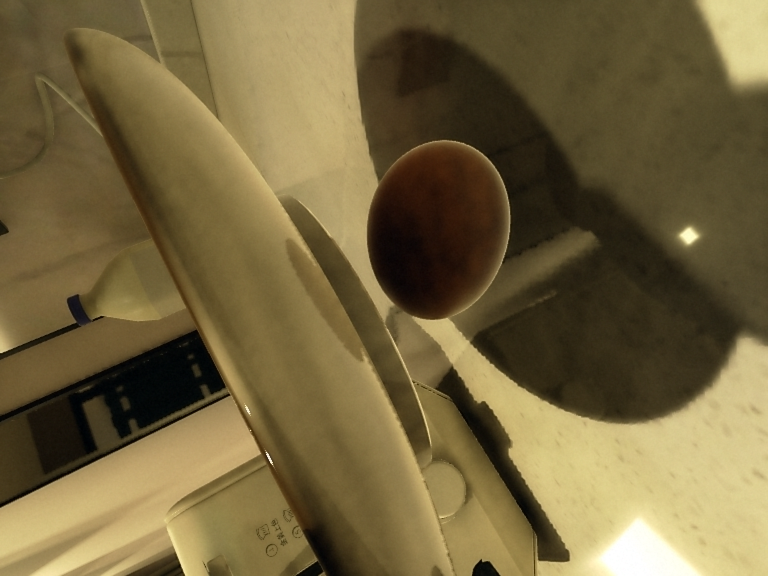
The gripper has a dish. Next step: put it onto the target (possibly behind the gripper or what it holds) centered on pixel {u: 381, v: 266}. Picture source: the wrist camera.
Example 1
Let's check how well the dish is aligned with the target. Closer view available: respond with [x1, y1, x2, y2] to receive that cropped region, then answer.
[170, 180, 550, 560]
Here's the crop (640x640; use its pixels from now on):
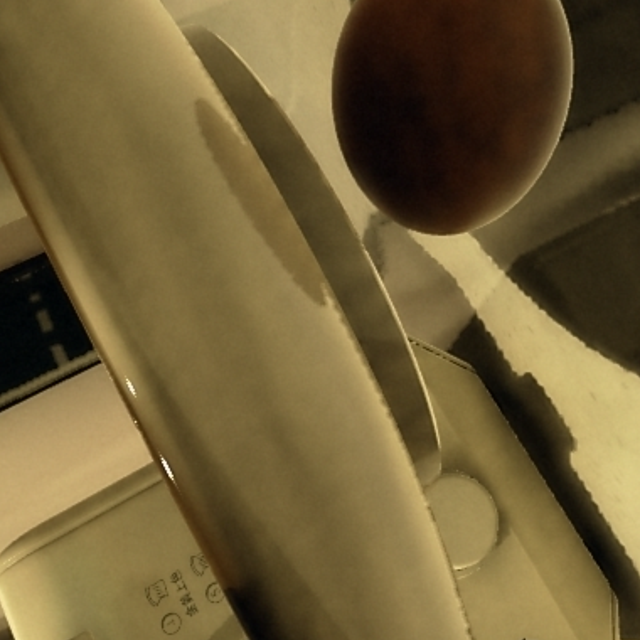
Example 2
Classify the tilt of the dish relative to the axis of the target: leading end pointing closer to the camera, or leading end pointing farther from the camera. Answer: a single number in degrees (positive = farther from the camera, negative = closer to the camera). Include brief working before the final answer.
If it were straight, the dish would be seen about 78° from end-on
It's seen about 79° from end-on
Its tail end leans 79 - 78 = 1° farther from the camera, so its leading end points closer to the camera
Answer: -1
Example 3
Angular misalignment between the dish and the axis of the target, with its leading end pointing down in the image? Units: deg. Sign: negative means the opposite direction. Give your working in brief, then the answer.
Leading end at (300, 259)
30 mm back along its center line: (141, 343)
If it were straight, that would be at (138, 338)
The difference has a component of 5.9 px down in the image
At about 6.1 px/mm, that's 5.9 / 6.1 = 1.0 mm
Its tail end leans asin(1.0 / 30) = 2° that way, so its leading end points up in the image
Answer: -2
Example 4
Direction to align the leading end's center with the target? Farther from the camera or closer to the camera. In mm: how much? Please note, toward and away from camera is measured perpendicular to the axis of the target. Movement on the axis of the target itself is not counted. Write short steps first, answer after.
Leading end at (300, 259), target at (355, 145)
Gap along the axis ≈ 16.4 mm
Pushed straight on, it lands at (381, 220)
Its miss has a component of 8.7 px farther from the camera
Scale that way ≈ 1.76 px/mm
Offset = 8.7 / 1.76 = 4.9 mm
Answer: Closer, 4.9 mm
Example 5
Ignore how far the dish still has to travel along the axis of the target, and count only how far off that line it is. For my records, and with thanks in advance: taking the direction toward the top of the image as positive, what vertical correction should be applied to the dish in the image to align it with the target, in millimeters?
+13.9 mm
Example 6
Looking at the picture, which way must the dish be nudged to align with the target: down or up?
Up
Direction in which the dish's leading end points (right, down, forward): [0.85, -0.43, 0.29]
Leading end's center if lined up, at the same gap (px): (271, 183)
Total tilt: 2°
